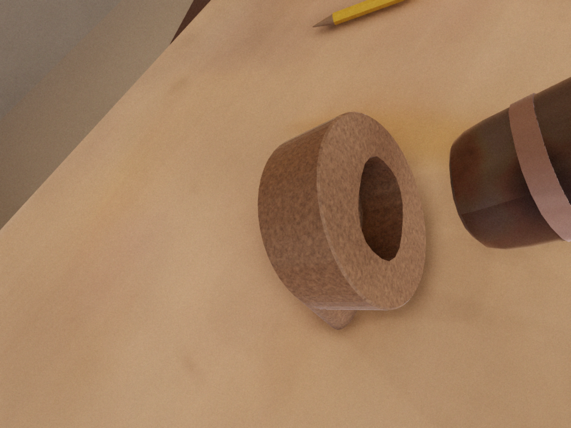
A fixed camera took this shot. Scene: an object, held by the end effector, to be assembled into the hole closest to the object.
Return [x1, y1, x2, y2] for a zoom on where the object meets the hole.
[221, 78, 571, 428]
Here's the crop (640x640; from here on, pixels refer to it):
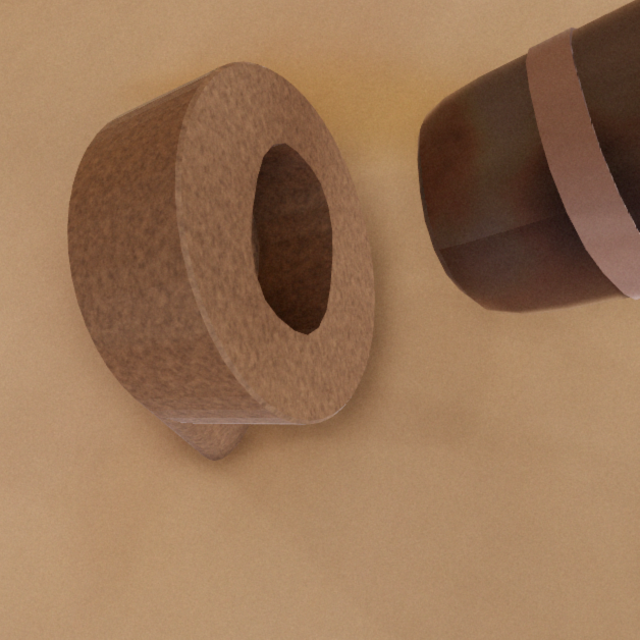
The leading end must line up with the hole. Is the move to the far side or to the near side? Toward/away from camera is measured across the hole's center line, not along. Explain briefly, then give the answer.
Leading end at x=456, y=210, hole at x=295, y=235
Gap along the axis ≈ 25.9 mm
Pushed straight in, it lands at x=285, y=247
Its miss has a component of 12.3 px to the near side
Scale that way ≈ 2.93 px/mm
Offset = 12.3 / 2.93 = 4.2 mm
Answer: Far side
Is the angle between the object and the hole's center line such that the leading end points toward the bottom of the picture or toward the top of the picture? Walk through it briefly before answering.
Leading end at x=456, y=210
10 mm back along its center line: x=538, y=181
If it were straight, that would be at x=543, y=191
The difference has a component of 11.4 px toward the top of the picture
At about 8.11 px/mm, that's 11.4 / 8.11 = 1.4 mm
Its back end leans asin(1.4 / 10) = 8° that way, so its leading end points toward the bottom of the picture
Answer: Down
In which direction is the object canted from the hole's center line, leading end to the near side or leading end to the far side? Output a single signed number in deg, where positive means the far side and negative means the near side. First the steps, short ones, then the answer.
Leading end at x=456, y=210
10 mm back along its center line: x=538, y=181
If it were straight, that would be at x=543, y=191
The difference has a component of 1.4 px to the near side
At about 1.5 px/mm, that's 1.4 / 1.5 = 0.9 mm
Its back end leans asin(0.9 / 10) = 5° that way, so its leading end points to the far side
Answer: 5
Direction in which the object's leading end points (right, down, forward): [-0.60, 0.31, 0.74]
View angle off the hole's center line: 63°
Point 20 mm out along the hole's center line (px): x=418, y=208
